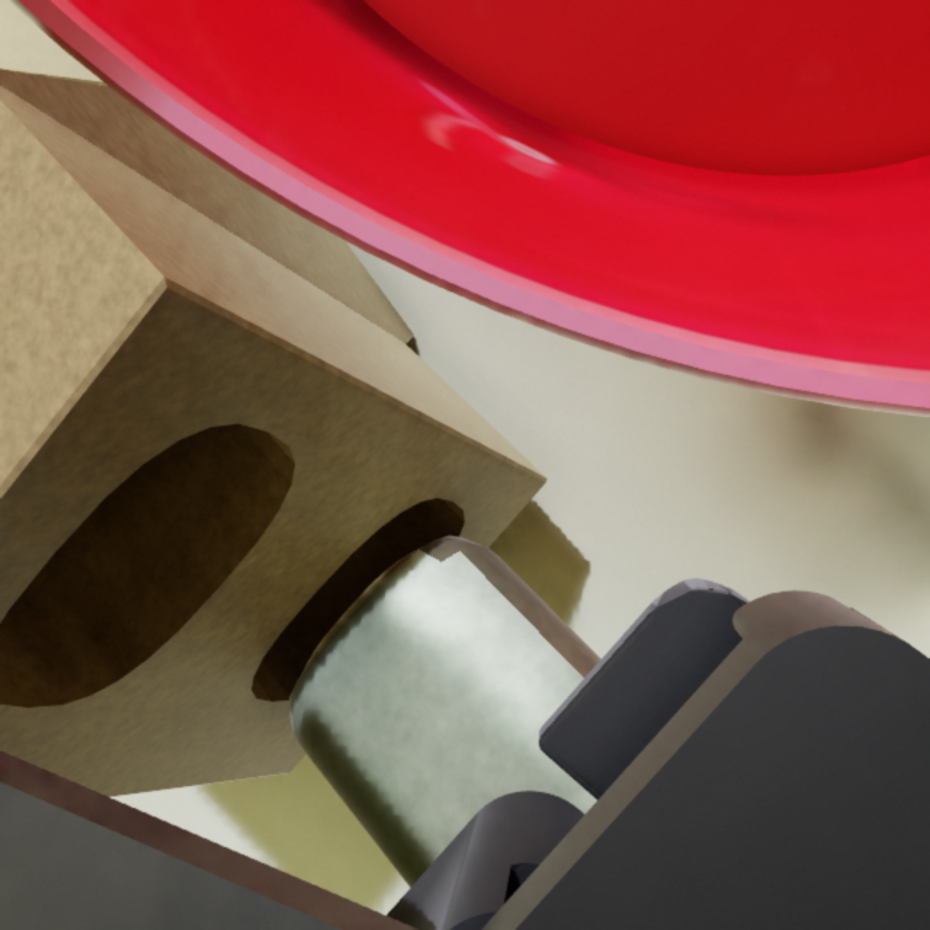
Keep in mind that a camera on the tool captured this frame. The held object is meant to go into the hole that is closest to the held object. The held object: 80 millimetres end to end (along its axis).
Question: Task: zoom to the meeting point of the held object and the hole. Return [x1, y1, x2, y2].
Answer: [160, 340, 660, 840]
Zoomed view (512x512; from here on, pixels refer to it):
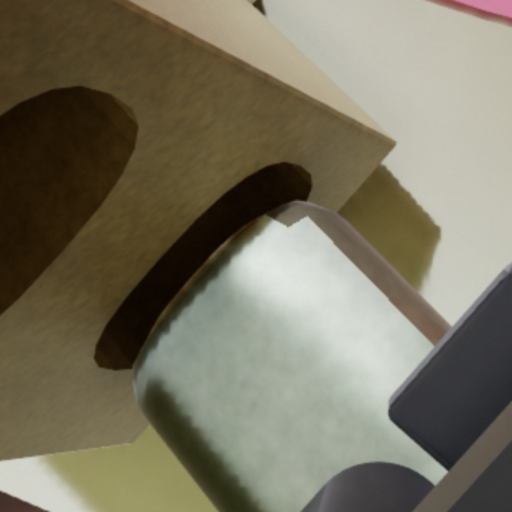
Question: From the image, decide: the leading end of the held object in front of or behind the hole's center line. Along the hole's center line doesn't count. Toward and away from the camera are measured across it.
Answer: behind
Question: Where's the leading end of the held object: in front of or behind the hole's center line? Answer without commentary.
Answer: behind
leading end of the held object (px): (216, 282)
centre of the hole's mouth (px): (206, 269)
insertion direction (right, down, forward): [-0.64, -0.64, 0.43]
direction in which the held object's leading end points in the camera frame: [-0.65, -0.63, 0.43]
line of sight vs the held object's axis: 67°
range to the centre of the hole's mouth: 17.8 cm
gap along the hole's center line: 1.1 mm
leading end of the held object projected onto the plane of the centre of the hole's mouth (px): (212, 277)
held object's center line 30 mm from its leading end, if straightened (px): (331, 415)
